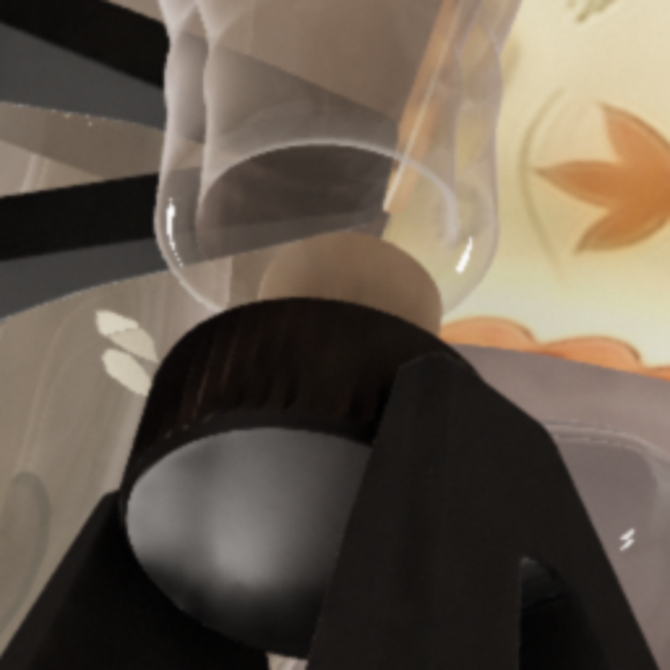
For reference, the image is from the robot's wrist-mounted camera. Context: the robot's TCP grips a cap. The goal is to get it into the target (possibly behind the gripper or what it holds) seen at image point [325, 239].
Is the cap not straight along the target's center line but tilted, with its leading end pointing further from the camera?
yes
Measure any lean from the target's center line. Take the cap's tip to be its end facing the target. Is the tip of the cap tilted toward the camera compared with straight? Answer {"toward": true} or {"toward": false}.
{"toward": false}
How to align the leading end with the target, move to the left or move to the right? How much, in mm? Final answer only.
left, 2.5 mm
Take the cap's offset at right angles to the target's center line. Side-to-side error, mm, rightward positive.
2.5 mm
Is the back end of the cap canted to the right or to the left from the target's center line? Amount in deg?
left, 6°
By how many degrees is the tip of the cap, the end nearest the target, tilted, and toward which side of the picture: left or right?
6° to the right
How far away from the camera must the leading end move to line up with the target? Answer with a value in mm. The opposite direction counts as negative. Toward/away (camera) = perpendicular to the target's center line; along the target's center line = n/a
0.1
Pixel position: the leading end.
(352, 294)
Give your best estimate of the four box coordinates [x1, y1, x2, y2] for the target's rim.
[194, 146, 458, 324]
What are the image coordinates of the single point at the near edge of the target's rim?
(328, 146)
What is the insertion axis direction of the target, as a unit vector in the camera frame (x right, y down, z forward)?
[0.08, -0.70, 0.71]
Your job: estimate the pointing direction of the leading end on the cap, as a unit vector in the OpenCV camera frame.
[0.19, -0.61, 0.77]
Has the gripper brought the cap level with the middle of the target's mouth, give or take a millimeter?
no
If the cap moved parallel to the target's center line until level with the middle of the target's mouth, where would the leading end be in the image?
(354, 240)
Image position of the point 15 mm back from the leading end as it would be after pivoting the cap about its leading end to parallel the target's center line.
(347, 440)
